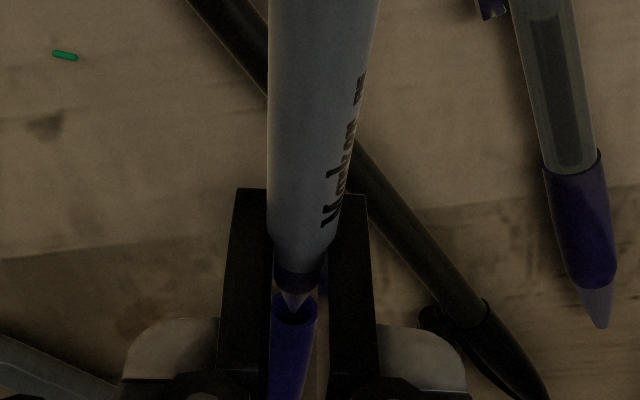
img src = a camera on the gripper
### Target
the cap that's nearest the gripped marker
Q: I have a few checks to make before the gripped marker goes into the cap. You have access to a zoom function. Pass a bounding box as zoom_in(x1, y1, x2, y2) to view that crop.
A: zoom_in(110, 100, 410, 400)
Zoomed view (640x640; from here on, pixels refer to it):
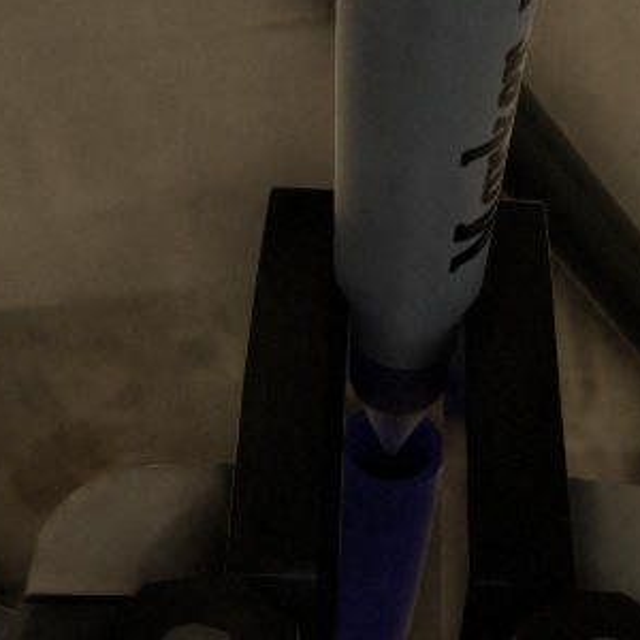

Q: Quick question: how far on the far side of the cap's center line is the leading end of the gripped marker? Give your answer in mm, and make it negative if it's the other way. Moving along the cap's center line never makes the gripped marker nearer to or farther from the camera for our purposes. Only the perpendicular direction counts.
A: -9.7

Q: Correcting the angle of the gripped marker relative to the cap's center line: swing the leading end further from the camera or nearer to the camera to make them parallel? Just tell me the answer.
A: Nearer

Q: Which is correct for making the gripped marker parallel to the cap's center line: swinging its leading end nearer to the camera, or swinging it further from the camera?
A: Nearer

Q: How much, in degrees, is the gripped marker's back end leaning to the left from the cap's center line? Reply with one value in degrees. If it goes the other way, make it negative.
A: 1
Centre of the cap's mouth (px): [390, 446]
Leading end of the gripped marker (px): [390, 451]
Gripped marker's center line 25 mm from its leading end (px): [401, 342]
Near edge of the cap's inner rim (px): [386, 481]
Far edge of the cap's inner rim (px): [394, 412]
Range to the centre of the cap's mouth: 15.3 cm
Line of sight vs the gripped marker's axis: 21 degrees
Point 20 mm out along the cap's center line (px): [406, 321]
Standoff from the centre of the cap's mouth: 11.6 mm
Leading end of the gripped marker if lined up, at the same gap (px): [399, 376]
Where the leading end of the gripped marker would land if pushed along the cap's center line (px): [381, 520]
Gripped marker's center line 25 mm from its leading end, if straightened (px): [413, 271]
